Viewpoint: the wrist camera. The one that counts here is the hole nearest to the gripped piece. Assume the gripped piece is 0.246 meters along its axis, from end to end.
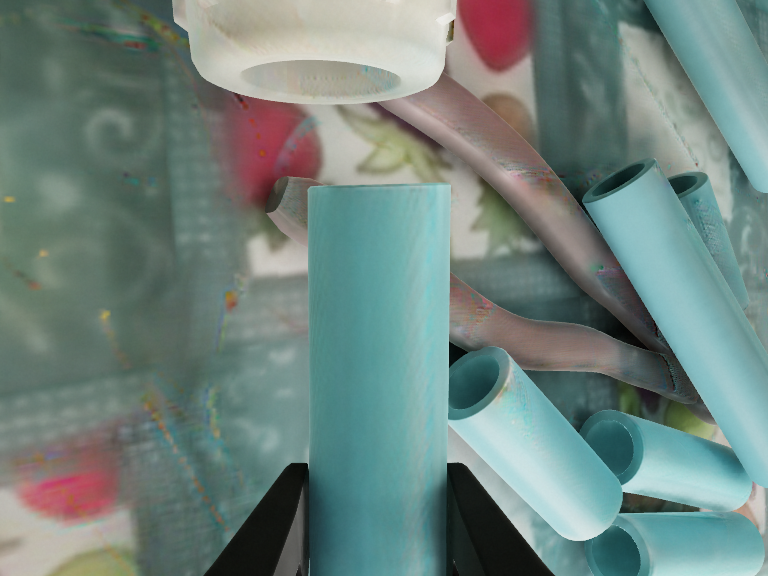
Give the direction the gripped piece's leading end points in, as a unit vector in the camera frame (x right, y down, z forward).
[0.01, -0.99, -0.11]

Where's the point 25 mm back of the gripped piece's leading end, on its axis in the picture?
(378, 349)

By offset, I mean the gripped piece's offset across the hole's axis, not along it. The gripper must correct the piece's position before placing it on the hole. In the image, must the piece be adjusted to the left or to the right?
To the left

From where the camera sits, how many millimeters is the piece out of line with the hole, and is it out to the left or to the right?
8 mm, to the right

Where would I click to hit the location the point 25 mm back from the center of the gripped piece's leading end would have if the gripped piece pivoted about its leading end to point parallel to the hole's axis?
(379, 350)

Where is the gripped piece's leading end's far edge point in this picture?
(376, 184)

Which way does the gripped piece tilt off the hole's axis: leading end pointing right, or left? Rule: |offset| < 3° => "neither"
neither

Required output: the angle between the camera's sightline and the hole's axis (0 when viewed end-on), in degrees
76.5

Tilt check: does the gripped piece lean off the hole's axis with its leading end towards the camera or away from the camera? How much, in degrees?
2.7° towards

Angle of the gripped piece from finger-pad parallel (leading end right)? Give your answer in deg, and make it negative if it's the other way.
-0.1

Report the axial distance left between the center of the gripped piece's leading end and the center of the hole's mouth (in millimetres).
14

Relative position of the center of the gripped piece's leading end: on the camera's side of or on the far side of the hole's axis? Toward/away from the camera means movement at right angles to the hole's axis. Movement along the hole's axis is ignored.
Far side

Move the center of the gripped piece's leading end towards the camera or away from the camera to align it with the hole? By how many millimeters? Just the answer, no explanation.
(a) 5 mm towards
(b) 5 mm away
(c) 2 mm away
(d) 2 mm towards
d

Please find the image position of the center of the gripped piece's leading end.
(379, 181)

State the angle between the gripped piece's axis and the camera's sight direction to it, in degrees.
87.1

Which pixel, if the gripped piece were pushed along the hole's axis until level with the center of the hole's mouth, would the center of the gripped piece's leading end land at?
(379, 84)

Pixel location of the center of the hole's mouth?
(321, 81)
